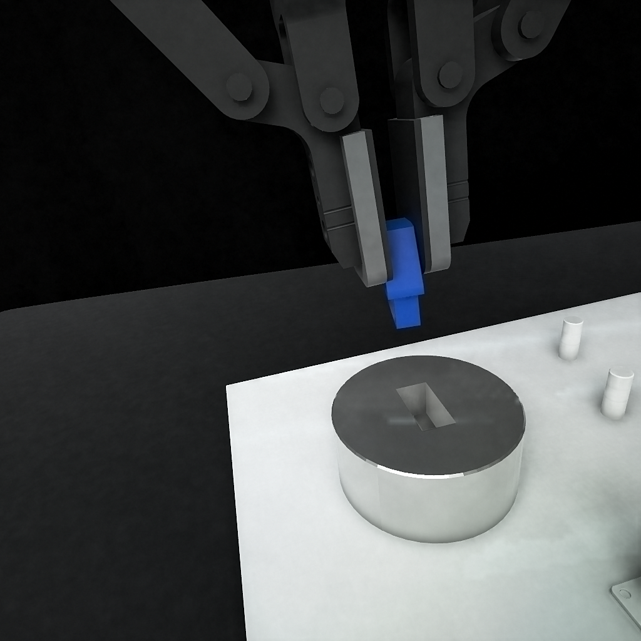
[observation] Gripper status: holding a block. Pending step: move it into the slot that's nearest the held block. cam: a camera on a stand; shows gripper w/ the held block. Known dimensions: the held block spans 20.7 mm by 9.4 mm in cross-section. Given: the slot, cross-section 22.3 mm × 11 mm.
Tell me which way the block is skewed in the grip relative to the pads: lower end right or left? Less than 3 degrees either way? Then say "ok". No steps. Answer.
ok

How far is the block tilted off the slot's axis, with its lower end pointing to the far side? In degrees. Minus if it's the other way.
-1

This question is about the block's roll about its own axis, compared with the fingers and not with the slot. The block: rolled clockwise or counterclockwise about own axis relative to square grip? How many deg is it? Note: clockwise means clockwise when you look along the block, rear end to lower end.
Clockwise, 8 degrees
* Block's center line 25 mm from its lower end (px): (394, 228)
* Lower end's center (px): (403, 312)
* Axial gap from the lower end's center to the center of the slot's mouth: 34.8 mm
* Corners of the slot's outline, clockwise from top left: (395, 389), (425, 382), (456, 422), (422, 431)
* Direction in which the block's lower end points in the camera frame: [0.18, 0.88, 0.44]
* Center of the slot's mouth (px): (424, 404)
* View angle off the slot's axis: 51 degrees
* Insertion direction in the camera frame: [0.11, 0.88, 0.46]

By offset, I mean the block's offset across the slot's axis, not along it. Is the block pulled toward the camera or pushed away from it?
pulled

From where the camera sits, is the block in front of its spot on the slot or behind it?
in front

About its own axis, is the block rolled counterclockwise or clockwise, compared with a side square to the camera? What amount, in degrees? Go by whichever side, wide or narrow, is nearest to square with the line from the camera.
Counterclockwise, 6 degrees
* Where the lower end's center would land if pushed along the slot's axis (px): (406, 408)

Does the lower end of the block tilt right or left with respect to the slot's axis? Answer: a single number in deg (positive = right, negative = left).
4
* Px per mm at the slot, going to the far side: 2.0

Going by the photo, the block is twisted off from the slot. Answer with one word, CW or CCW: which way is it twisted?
CW
